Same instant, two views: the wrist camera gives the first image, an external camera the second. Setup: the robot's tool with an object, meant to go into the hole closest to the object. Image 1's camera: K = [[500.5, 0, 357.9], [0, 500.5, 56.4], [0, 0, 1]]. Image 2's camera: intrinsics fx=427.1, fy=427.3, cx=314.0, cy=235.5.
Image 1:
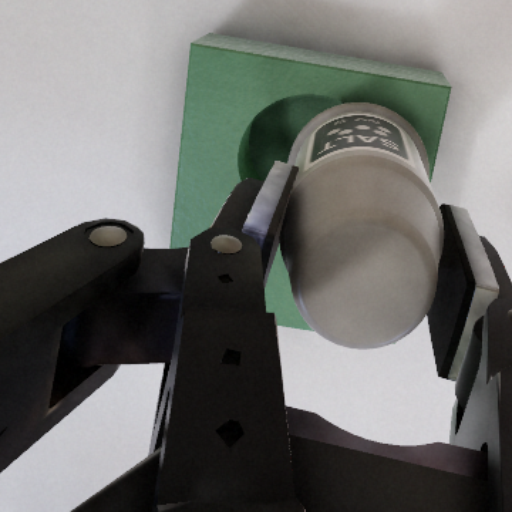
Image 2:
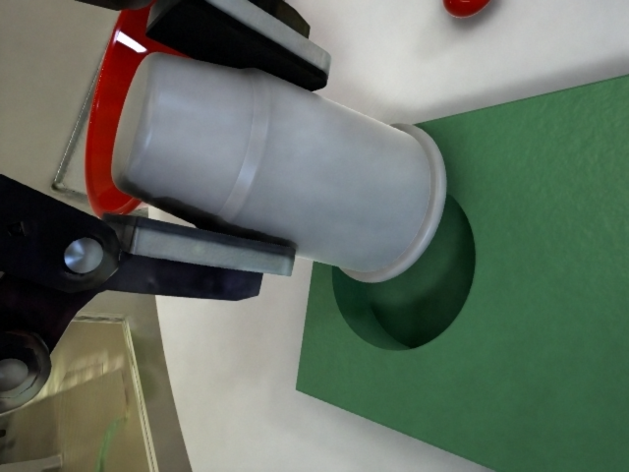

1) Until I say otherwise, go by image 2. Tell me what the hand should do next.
Swing the object's rear end 7° toward the viewer, pivoting on its leading end. Shift the object 1.51 cm toward the bottom of the picture and 0.66 cm toward the viewer. Then slide it straight in.

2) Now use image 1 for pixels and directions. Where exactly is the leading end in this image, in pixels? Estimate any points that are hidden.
[358, 170]

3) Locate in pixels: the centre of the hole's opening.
[310, 164]

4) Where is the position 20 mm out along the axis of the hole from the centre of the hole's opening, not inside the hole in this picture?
[303, 191]

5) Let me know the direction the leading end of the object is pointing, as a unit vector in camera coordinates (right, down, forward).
[-0.02, -0.08, 1.00]

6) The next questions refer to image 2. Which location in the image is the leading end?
[383, 204]

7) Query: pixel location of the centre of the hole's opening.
[393, 261]

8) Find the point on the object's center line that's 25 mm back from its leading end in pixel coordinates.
[314, 181]

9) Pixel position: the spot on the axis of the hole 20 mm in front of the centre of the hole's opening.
[346, 250]

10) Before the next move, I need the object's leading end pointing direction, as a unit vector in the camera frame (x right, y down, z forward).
[0.80, 0.20, 0.56]

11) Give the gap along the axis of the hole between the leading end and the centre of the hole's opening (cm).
0.44

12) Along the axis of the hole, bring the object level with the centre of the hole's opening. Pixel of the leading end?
[392, 207]

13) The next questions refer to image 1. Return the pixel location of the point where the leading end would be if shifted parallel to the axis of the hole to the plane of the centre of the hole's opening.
[358, 164]
